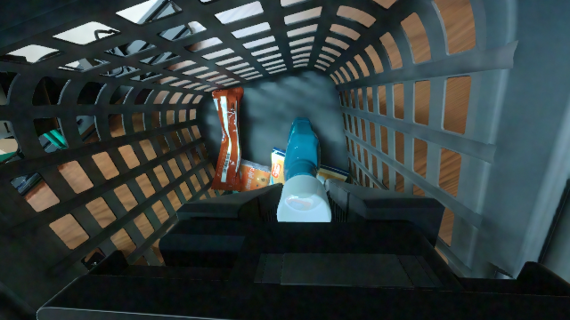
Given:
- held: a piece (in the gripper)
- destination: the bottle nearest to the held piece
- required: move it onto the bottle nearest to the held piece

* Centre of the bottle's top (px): [302, 186]
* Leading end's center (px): [303, 194]
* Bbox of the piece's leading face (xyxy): [281, 174, 325, 212]
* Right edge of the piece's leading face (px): [325, 193]
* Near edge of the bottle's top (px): [302, 172]
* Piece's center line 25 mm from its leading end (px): [303, 216]
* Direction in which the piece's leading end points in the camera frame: [0.08, -0.37, 0.93]
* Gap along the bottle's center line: 20 mm
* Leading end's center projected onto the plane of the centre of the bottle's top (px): [302, 181]
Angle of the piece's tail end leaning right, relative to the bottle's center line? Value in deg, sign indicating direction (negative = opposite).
-1
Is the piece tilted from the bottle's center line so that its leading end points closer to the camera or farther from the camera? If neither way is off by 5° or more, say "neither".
neither
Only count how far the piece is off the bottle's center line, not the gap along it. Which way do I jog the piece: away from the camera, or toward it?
away
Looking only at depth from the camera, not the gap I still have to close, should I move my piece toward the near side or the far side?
Toward the far side.
